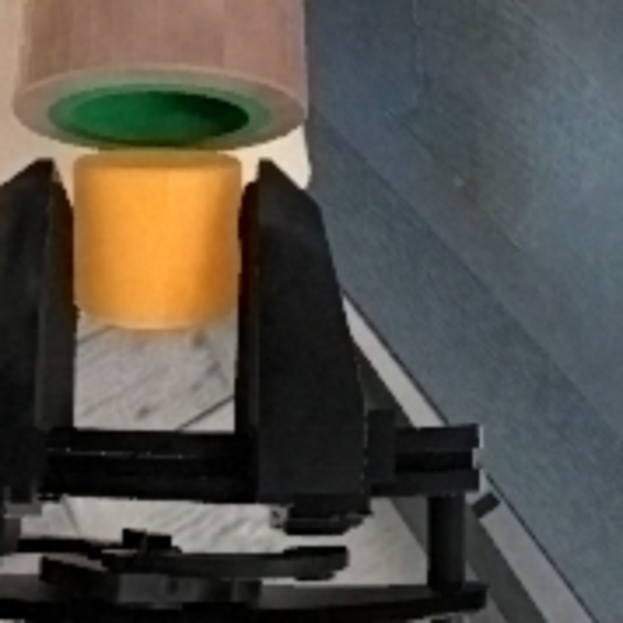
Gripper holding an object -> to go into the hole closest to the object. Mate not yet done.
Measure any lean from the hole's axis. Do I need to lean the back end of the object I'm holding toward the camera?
Yes.
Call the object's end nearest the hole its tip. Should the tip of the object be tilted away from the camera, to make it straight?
Yes
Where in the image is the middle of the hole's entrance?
(159, 119)
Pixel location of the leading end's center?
(157, 156)
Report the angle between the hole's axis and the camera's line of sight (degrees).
73.3°
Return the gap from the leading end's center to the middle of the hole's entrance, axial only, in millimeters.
4.8 mm
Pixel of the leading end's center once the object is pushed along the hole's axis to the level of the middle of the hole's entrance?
(157, 128)
